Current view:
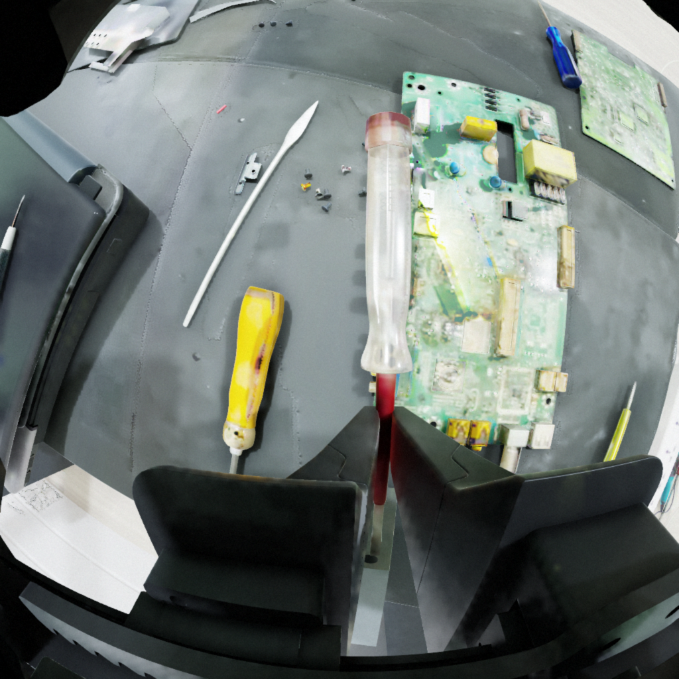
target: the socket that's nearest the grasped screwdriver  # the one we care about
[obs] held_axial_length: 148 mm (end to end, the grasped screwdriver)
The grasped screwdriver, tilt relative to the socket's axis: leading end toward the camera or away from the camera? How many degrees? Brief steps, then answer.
If it were straight, the grasped screwdriver would be seen about 54° from end-on
It's seen about 52° from end-on
Its tail end leans 54 - 52 = 2° toward the camera, so its leading end points away from the camera
=> Away, 2°

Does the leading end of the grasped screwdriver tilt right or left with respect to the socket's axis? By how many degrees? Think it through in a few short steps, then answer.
Leading end at (374, 555)
50 mm back along its center line: (384, 423)
If it were straight, that would be at (388, 421)
The difference has a component of 3.3 px left
At about 3.28 px/mm, that's 3.3 / 3.28 = 1.0 mm
Its tail end leans asin(1.0 / 50) = 1° that way, so its leading end points right
=> Right, 1°

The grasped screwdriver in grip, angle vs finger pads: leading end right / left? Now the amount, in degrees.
Left, 1°

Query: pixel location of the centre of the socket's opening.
(369, 558)

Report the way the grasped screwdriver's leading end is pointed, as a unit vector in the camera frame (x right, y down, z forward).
[-0.03, 1.00, 0.05]

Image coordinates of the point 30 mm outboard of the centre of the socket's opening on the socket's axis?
(377, 485)

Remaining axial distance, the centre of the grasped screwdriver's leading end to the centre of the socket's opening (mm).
1.8 mm

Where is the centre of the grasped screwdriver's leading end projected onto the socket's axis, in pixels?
(370, 555)

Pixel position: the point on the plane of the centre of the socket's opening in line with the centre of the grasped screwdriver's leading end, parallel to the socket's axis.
(374, 559)
